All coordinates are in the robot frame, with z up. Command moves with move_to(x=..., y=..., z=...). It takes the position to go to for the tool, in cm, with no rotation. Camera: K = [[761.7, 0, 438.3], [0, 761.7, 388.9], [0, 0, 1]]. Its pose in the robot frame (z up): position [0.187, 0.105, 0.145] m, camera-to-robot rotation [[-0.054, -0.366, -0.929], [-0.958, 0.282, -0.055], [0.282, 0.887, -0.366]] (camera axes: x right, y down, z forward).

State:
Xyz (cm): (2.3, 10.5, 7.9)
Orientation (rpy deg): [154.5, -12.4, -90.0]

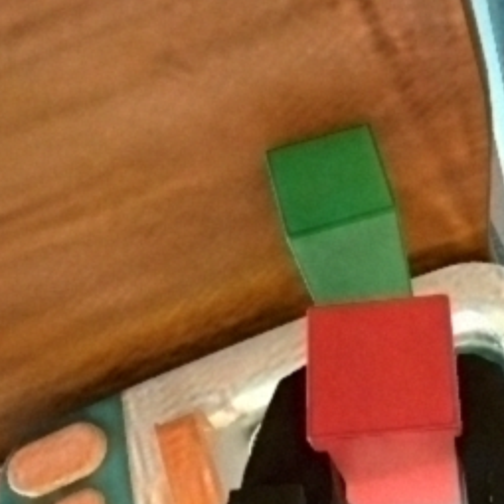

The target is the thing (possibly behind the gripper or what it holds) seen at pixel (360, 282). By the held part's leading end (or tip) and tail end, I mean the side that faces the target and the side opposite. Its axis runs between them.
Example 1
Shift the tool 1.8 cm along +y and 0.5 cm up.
move_to(x=2.3, y=12.3, z=8.4)
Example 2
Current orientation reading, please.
[154.5, -12.4, -90.0]
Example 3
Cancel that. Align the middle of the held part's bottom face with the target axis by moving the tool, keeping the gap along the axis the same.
move_to(x=-0.2, y=10.8, z=7.9)
